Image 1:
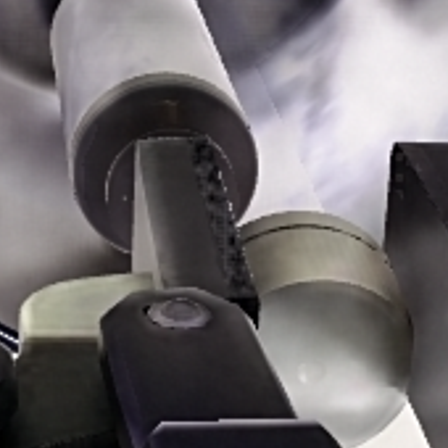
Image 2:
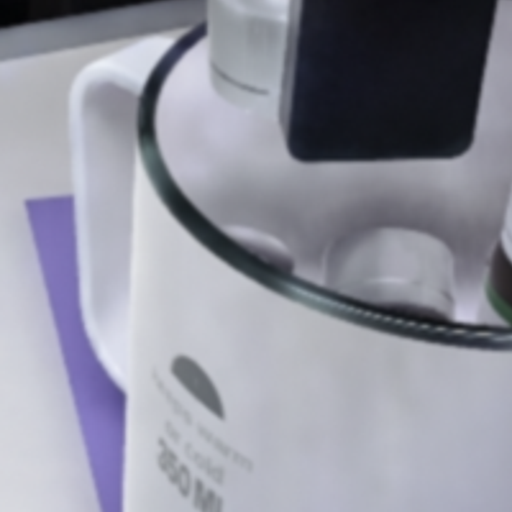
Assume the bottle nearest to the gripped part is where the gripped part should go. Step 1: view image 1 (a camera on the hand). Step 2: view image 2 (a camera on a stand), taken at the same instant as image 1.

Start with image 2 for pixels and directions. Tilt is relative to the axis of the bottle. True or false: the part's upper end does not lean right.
true
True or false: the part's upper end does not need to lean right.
false
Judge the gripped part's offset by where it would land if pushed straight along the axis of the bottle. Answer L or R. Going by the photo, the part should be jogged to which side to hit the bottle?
L
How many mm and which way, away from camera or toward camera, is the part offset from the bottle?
6.9 mm toward the camera.
